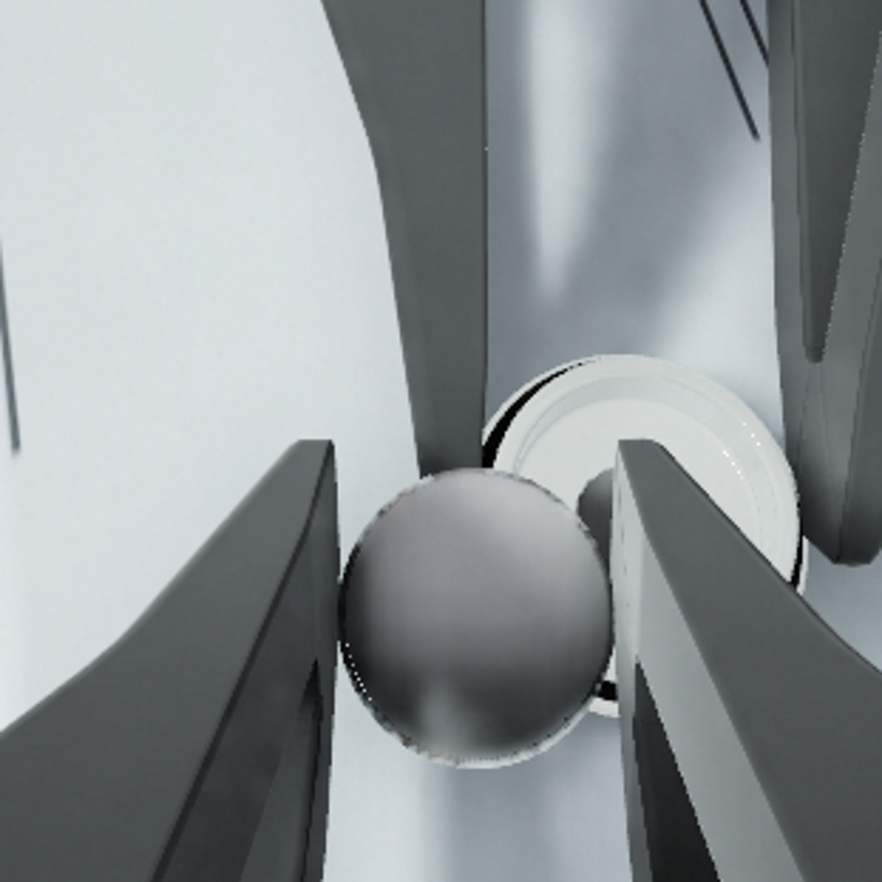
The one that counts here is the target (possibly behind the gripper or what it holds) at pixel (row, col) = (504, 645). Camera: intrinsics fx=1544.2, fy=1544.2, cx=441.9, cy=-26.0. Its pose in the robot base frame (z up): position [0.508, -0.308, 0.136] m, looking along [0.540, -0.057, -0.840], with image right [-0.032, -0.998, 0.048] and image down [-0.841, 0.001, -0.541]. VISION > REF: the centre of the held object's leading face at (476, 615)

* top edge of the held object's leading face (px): (474, 473)
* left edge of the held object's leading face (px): (339, 614)
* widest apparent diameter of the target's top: 329 px
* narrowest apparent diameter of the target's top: 300 px
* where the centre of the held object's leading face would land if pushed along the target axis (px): (469, 633)
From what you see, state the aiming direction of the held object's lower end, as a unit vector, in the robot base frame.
[0.09, -0.07, -0.99]
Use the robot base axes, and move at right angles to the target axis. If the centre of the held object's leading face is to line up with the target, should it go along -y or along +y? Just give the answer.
-y
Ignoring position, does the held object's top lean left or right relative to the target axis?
left
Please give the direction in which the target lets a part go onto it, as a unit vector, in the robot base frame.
[0.00, 0.00, -1.00]
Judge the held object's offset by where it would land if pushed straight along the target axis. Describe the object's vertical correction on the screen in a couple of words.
Move it up
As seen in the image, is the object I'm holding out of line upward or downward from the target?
downward
